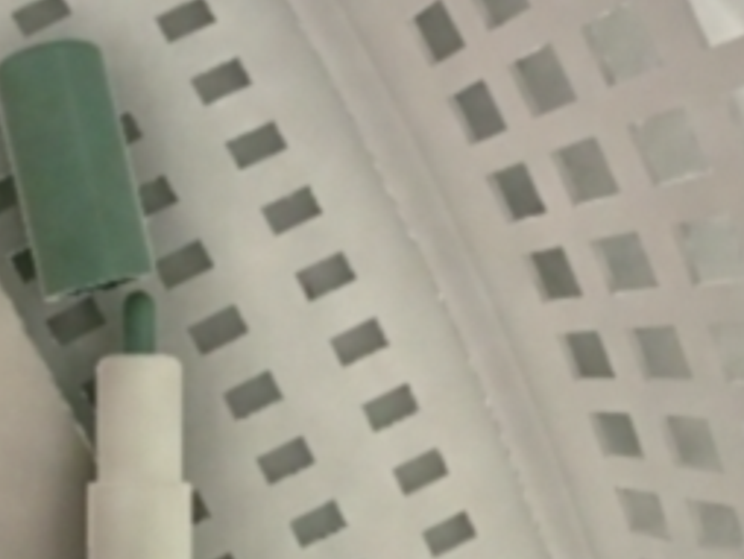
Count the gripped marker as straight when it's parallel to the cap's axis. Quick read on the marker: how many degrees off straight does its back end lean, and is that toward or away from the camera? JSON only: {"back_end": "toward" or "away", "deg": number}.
{"back_end": "toward", "deg": 5}
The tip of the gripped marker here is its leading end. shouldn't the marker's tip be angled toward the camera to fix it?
yes
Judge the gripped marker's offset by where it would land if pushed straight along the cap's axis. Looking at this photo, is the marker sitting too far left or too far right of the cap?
It's sitting too far right.
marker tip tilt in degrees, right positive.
13
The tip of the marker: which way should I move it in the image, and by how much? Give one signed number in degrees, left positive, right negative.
13°
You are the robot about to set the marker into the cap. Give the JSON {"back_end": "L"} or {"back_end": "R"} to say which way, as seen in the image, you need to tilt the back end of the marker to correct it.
{"back_end": "R"}
